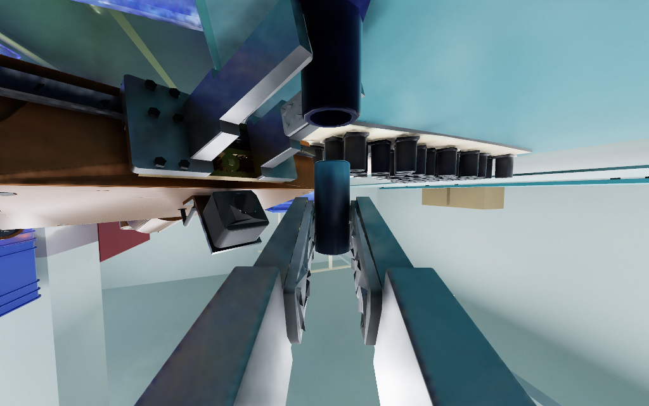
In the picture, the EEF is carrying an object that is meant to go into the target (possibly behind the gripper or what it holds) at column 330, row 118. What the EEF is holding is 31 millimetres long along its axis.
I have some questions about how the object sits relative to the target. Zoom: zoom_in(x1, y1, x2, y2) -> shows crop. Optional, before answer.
zoom_in(240, 70, 440, 270)
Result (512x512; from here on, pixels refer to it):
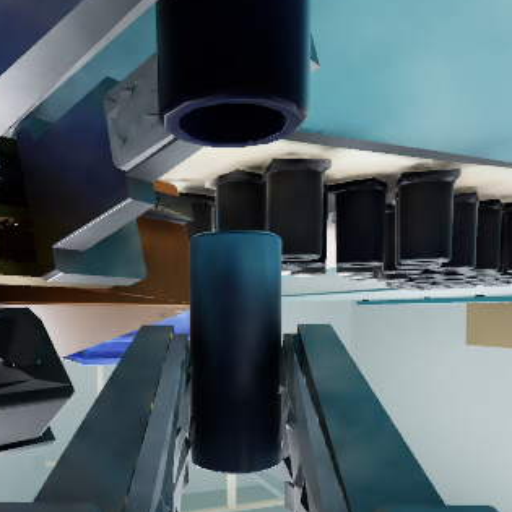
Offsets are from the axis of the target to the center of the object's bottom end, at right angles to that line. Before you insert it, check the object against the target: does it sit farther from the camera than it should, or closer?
Farther
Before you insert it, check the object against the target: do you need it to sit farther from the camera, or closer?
Closer
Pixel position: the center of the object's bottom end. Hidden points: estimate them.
(235, 237)
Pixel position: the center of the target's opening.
(232, 125)
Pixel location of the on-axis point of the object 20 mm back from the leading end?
(235, 383)
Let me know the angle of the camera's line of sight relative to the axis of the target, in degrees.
70
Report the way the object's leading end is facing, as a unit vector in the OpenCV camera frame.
[0.00, -1.00, -0.04]
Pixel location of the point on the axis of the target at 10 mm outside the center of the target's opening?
(232, 204)
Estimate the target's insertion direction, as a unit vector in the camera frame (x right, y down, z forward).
[0.00, -1.00, -0.06]
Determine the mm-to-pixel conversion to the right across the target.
7.8
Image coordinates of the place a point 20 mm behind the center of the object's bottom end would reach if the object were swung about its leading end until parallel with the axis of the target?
(235, 382)
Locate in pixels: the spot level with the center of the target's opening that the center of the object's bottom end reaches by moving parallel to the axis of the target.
(235, 134)
